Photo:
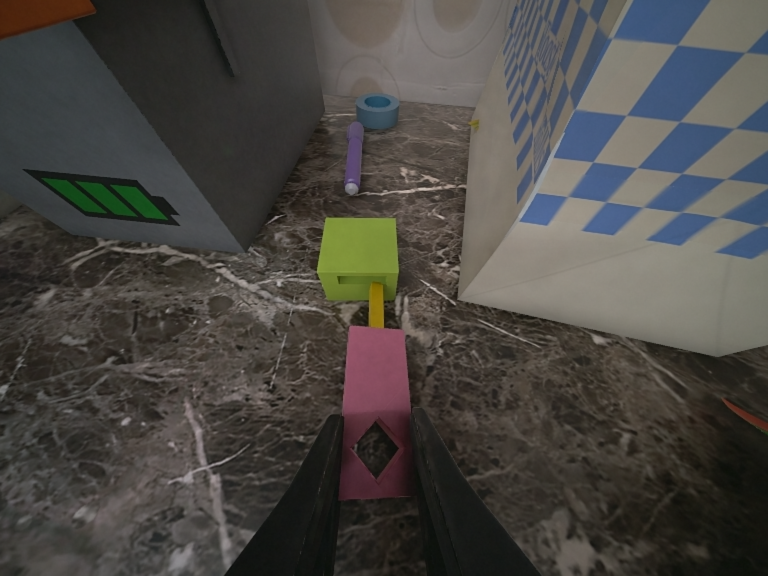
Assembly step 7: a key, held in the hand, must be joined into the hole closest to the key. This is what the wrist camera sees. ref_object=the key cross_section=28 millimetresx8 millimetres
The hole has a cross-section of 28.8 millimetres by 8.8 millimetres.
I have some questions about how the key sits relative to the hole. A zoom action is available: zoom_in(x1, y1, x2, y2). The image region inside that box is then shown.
zoom_in(230, 230, 490, 490)
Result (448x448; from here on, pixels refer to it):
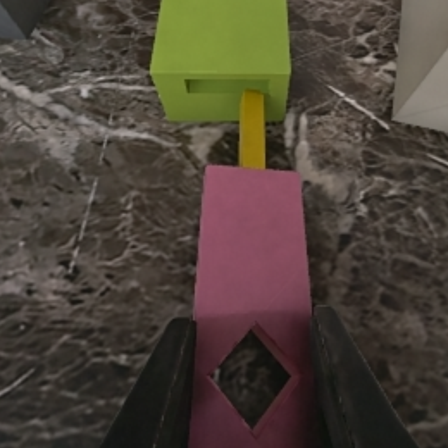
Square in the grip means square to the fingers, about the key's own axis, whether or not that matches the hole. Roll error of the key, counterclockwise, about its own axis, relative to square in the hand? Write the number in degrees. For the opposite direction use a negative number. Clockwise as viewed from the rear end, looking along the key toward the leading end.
-12
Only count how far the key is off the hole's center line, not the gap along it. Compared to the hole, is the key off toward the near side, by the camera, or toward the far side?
Toward the far side, 2.3 mm.
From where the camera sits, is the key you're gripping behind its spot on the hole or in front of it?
Behind
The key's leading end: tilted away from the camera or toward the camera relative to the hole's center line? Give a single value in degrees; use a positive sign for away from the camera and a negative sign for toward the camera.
+6
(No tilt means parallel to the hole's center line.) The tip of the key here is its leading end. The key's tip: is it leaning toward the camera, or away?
away
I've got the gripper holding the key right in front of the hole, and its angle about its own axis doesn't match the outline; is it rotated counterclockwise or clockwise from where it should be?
It's rotated 11° clockwise from where it should be.
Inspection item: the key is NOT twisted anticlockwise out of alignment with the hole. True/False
True
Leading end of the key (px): [251, 92]
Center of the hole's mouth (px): [228, 86]
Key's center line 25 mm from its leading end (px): [251, 156]
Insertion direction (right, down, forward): [-0.02, -0.85, 0.52]
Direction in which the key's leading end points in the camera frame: [-0.02, -0.80, 0.61]
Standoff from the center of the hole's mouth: 0.8 mm
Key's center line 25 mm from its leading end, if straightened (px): [251, 159]
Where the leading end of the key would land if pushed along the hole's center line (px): [251, 90]
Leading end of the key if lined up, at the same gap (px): [228, 88]
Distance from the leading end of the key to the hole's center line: 8.5 mm
